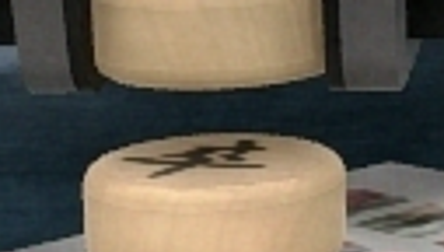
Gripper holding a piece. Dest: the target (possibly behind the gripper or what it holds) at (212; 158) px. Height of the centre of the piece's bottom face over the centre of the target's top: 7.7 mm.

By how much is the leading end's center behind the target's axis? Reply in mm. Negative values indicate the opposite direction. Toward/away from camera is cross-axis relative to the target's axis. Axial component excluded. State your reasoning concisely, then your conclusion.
Leading end at [222, 67], target at [212, 158]
Gap along the axis ≈ 7.7 mm
Pushed straight on, it lands at [225, 144]
Its miss has a component of 13.2 px away from the viewer
Scale that way ≈ 2.25 px/mm
Offset = 13.2 / 2.25 = 5.9 mm
Answer: 5.9
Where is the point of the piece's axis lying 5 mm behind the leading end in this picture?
[221, 15]
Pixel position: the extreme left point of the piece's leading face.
[94, 74]
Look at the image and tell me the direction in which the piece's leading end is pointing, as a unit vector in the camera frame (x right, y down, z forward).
[0.07, 0.92, 0.38]
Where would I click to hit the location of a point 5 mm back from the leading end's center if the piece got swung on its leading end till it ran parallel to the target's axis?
[221, 15]
